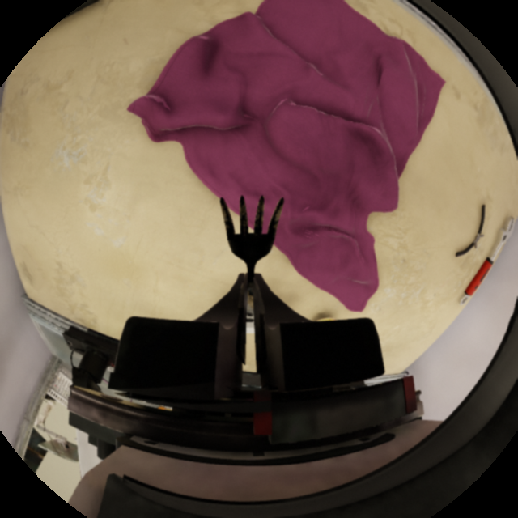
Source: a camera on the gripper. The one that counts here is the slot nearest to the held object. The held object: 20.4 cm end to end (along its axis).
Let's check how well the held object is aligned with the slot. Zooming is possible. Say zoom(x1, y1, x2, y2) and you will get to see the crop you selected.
zoom(200, 270, 300, 370)
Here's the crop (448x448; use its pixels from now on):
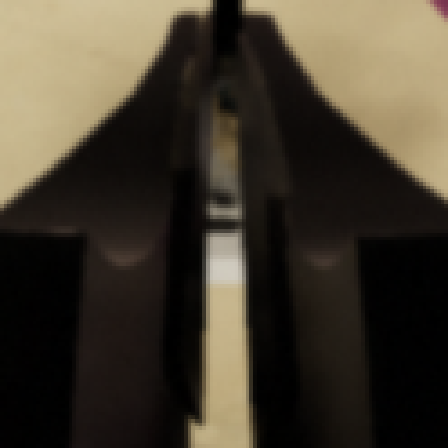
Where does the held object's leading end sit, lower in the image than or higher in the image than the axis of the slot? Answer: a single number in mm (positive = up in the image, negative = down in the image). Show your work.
Leading end at [226, 207], slot at [219, 224]
Gap along the axis ≈ 0.4 mm
Pushed straight in, it lands at [225, 207]
Its miss has a component of 17.1 px up in the image
Scale that way ≈ 3.56 px/mm
Offset = 17.1 / 3.56 = 4.8 mm
So: 4.8
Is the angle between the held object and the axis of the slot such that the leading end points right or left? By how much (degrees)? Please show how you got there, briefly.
Leading end at [226, 207]
50 mm back along its center line: [226, 161]
If it were straight, that would be at [228, 148]
The difference has a component of 1.2 px left
At about 4.5 px/mm, that's 1.2 / 4.5 = 0.3 mm
Its rear end leans asin(0.3 / 50) = 0° that way
So: 0 deg
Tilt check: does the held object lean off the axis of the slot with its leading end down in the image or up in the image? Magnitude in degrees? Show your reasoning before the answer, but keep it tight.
Leading end at [226, 207]
50 mm back along its center line: [226, 161]
If it were straight, that would be at [228, 148]
The difference has a component of 12.3 px down in the image
At about 4.28 px/mm, that's 12.3 / 4.28 = 2.9 mm
Its rear end leans asin(2.9 / 50) = 3° that way, so its leading end points up in the image
So: 3 deg up
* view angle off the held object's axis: 12 deg
